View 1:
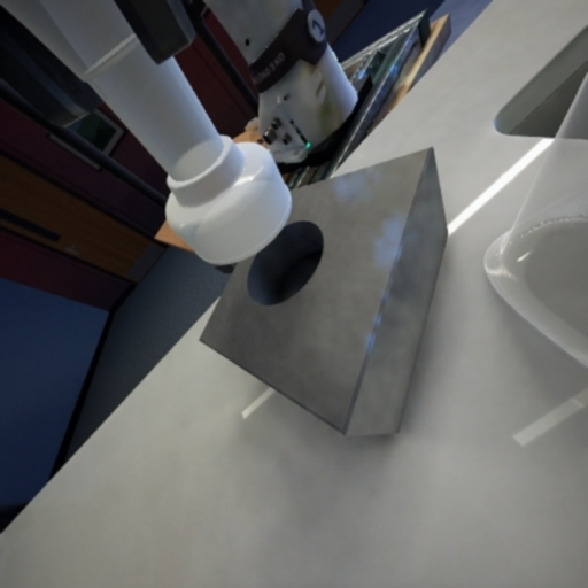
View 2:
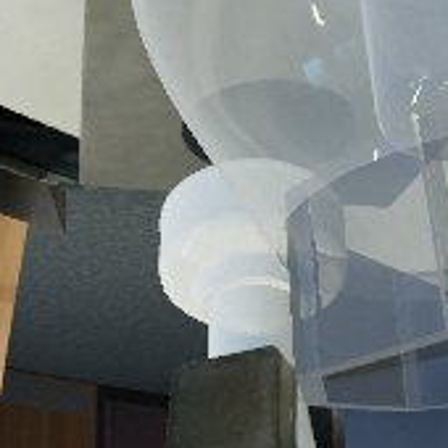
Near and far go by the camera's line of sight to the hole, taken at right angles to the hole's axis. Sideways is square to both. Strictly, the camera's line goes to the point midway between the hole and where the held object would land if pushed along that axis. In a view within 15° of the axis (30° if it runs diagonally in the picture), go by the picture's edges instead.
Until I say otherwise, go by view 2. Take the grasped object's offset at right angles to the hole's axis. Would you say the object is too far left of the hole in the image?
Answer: Yes
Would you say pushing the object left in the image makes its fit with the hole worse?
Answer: Yes
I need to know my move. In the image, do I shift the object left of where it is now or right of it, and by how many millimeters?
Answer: Right of it, 5.1 mm
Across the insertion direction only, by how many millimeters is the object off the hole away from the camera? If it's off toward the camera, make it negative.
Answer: +2.3 mm
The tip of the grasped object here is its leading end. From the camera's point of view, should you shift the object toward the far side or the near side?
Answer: The near side
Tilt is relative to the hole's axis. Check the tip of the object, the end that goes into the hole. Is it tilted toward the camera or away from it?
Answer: Away from it
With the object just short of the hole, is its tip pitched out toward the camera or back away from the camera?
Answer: Back away from the camera
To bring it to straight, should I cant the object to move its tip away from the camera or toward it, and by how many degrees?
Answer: Tip toward the camera, 17°
